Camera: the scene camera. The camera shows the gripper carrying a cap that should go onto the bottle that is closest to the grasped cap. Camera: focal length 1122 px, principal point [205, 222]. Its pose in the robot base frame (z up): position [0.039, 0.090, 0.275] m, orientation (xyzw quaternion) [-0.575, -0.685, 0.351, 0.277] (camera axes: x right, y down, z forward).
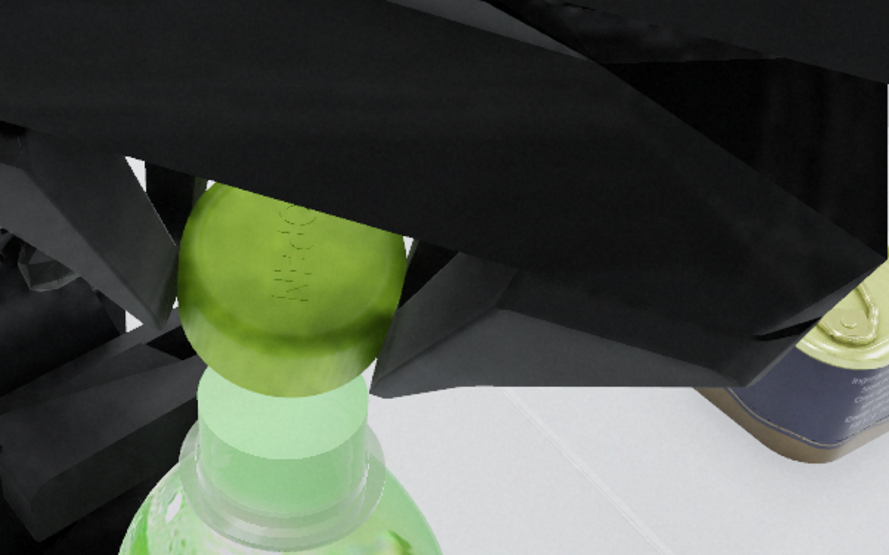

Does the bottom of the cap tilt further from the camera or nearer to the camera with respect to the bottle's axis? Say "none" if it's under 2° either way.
Further
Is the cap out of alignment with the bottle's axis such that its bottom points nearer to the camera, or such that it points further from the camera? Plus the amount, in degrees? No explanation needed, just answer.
Further, 22°
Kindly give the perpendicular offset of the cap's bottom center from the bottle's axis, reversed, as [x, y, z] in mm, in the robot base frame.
[-0.4, -0.1, 0.0]
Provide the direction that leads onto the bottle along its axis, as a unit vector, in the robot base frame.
[0.00, 0.00, -1.00]
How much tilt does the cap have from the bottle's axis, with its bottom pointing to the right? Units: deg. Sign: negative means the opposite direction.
-4
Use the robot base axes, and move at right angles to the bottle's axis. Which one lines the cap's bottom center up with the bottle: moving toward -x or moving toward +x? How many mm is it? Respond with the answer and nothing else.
-x, 0.4 mm
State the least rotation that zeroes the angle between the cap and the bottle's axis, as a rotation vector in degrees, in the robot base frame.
[7, -21, 0]
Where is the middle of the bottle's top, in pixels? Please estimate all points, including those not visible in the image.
[282, 393]
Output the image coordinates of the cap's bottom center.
[285, 296]
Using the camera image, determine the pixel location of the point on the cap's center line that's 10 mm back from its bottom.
[292, 261]
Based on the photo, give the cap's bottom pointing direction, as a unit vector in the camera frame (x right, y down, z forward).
[-0.02, 0.52, 0.86]
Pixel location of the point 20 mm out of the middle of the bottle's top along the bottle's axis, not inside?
[285, 291]
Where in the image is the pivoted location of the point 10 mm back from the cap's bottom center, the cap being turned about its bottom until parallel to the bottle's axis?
[287, 239]
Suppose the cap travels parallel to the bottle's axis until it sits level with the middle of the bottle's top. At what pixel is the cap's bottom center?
[283, 395]
